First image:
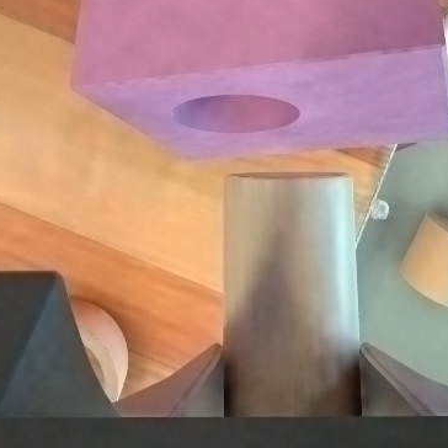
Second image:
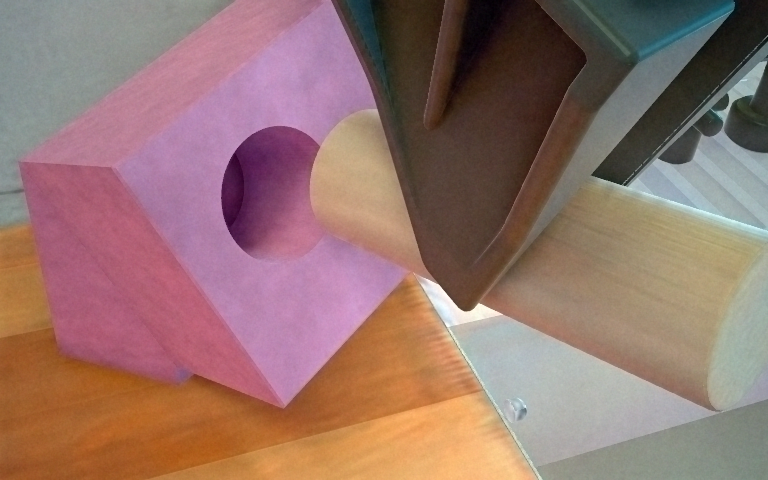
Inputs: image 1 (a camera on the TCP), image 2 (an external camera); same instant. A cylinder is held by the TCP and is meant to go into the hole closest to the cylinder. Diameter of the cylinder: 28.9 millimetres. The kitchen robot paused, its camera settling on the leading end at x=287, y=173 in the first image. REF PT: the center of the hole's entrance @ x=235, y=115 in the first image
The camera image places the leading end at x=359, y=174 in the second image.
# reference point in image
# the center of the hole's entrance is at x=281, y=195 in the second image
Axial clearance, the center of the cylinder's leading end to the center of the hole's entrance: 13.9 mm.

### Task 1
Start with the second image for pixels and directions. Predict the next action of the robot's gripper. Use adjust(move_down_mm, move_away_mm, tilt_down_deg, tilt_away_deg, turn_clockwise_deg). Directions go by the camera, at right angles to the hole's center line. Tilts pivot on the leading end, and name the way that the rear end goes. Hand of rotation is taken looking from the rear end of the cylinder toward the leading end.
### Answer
adjust(5.8, -10.3, -13, -6, 0)
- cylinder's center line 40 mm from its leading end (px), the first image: x=291, y=372
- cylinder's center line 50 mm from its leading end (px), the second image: x=547, y=247
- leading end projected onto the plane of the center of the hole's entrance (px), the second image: x=320, y=172
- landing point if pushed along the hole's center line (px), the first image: x=285, y=113
